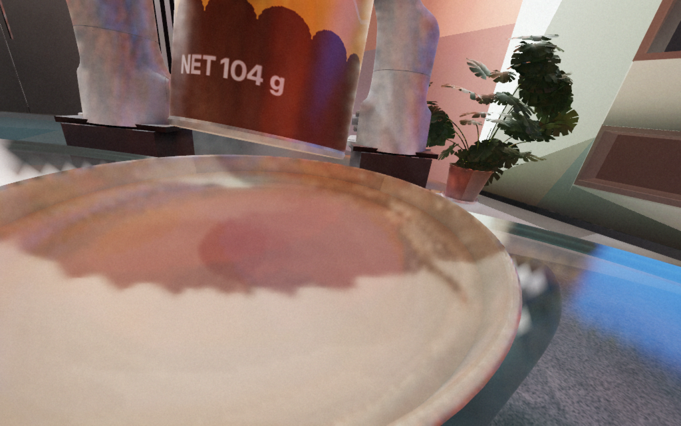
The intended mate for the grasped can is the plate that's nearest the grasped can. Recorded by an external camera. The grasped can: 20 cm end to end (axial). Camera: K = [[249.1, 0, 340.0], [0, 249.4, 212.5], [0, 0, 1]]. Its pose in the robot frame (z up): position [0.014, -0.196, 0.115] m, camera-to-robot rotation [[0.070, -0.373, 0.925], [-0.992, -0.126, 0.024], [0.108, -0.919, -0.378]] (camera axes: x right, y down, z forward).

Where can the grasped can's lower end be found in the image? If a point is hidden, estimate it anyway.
(265, 144)
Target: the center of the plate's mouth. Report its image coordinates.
(269, 197)
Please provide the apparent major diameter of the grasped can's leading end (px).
180 px
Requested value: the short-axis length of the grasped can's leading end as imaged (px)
2 px
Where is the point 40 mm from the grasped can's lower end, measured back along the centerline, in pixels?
(278, 39)
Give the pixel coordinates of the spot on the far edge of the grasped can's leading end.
(264, 144)
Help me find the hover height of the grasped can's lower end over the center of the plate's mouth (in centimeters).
2.4 cm
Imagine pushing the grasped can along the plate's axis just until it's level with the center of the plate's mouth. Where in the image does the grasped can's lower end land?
(265, 196)
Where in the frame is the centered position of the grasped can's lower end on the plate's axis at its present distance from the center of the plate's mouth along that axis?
(269, 144)
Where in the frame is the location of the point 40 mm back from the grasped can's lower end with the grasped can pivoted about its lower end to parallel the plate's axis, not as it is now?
(264, 30)
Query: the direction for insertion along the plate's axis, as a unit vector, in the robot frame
[0.00, 0.00, -1.00]
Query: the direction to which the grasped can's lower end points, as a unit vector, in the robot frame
[-0.19, 0.07, -0.98]
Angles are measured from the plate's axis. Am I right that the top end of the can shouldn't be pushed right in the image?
Yes
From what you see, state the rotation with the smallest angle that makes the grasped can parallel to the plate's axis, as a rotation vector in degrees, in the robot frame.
[-4, -11, 0]
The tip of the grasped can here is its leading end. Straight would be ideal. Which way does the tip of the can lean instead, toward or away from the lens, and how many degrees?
Toward the lens, 9°
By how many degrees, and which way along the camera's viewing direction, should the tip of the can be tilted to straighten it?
9° away from the camera
